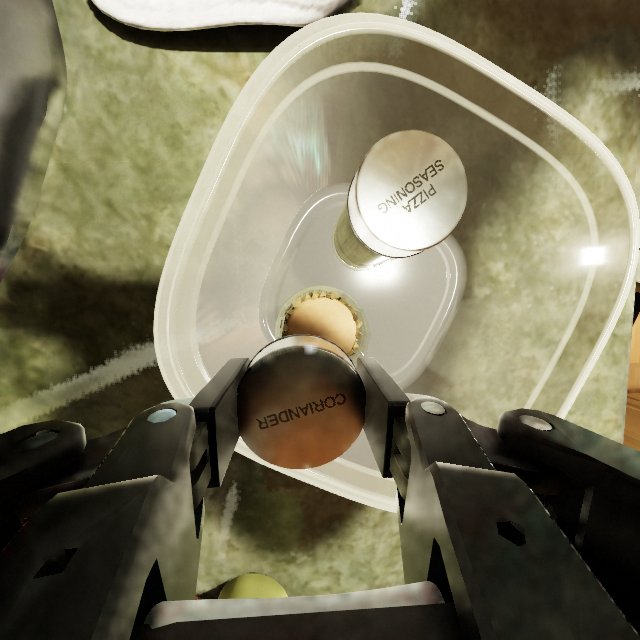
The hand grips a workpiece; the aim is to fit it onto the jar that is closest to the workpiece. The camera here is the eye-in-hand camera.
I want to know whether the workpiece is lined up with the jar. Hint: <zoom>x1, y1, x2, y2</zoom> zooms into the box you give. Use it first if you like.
<zoom>120, 210, 420, 510</zoom>
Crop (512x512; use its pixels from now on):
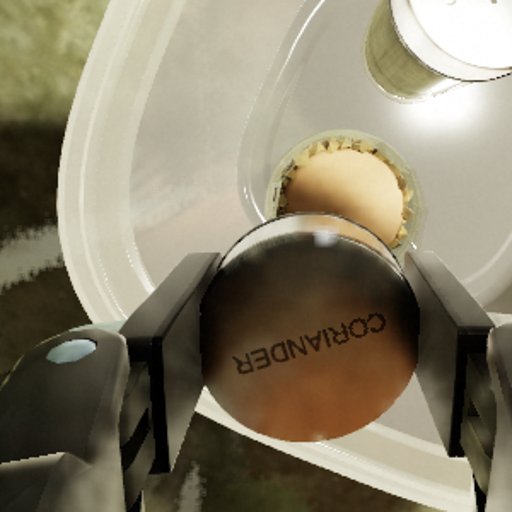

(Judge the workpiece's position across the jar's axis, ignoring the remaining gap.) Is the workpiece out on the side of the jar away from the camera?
Yes

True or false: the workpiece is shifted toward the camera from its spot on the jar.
False

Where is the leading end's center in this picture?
(310, 309)

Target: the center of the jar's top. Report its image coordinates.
(347, 216)

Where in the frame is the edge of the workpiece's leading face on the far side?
(323, 399)

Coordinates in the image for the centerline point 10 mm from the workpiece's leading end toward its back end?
(309, 330)

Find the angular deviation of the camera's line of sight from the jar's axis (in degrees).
11

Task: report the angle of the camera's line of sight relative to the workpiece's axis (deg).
25

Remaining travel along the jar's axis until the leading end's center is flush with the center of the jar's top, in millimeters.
Hard to tell from nearly end-on: roughly 0 to 8 mm. A look from the side would help.

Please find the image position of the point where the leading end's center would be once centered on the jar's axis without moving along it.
(349, 219)

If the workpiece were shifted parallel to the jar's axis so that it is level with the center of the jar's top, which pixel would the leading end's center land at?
(310, 301)

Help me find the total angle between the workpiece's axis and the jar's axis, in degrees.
3
